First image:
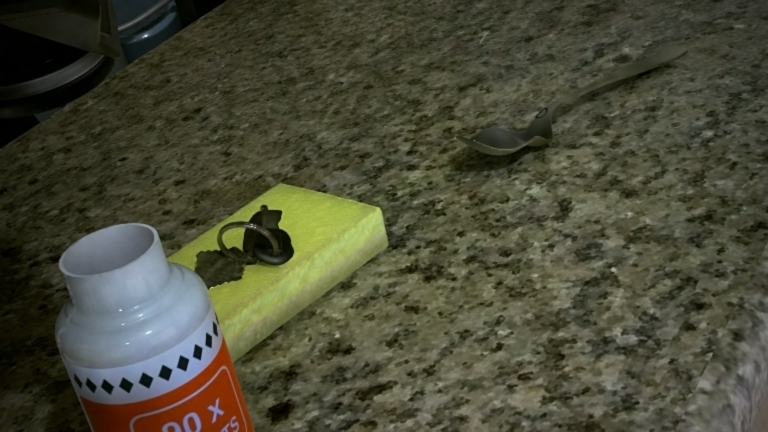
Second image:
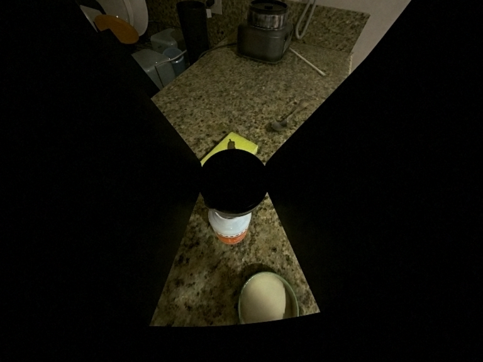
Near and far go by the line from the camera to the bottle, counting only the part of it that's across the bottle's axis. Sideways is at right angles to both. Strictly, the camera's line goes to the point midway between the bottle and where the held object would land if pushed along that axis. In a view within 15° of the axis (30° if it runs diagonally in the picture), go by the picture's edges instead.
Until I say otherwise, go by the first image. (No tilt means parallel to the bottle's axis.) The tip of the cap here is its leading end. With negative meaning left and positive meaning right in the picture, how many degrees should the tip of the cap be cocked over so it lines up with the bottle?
-2°
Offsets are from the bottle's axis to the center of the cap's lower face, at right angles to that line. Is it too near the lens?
Yes
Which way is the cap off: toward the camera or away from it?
Toward the camera, 11.7 mm.
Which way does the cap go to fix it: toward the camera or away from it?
Away from the camera, 11.7 mm.
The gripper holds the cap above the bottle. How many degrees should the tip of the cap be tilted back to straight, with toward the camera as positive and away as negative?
+6°
